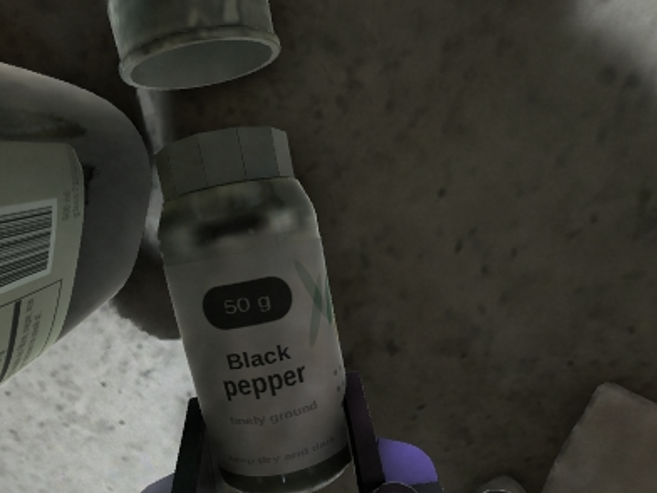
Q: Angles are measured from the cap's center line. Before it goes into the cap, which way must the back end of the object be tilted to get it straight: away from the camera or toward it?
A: The back end must be tilted 7° away from the camera.

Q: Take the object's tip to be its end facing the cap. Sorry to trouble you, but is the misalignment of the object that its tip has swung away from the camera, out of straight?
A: Yes
